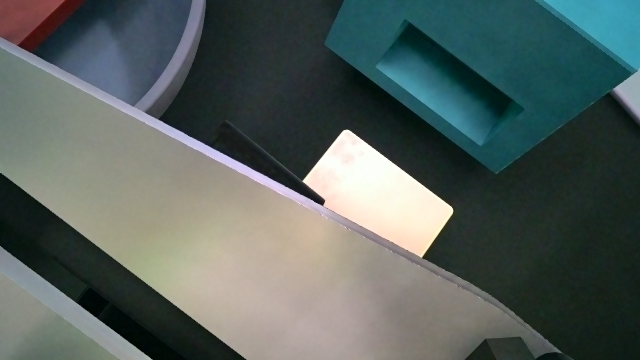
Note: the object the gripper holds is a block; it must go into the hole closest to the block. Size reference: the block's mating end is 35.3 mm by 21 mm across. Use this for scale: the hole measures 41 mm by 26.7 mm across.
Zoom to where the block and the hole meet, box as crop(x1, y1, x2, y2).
crop(240, 0, 590, 350)
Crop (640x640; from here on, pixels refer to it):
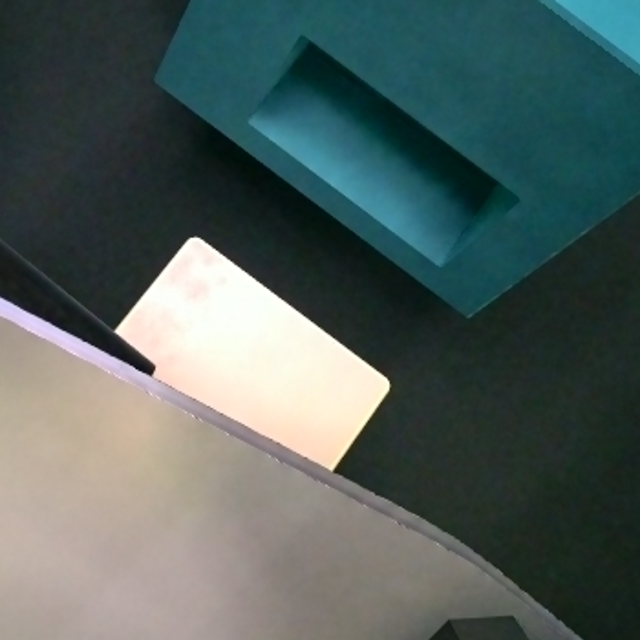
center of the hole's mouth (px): (375, 157)
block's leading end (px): (279, 321)
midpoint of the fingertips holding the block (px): (161, 471)
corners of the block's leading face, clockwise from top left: (195, 230), (395, 383), (356, 404), (177, 267)
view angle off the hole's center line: 53.4°
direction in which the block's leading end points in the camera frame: [0.61, -0.77, 0.21]
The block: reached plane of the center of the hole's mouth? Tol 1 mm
no
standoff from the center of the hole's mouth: 33.7 mm
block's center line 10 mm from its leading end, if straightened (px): (244, 371)
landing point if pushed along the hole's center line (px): (389, 168)
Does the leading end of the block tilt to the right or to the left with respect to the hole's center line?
right
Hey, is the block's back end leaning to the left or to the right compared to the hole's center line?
left
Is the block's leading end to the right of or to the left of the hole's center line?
right
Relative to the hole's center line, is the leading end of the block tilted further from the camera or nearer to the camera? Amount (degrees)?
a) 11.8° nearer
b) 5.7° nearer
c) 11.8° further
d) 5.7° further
a
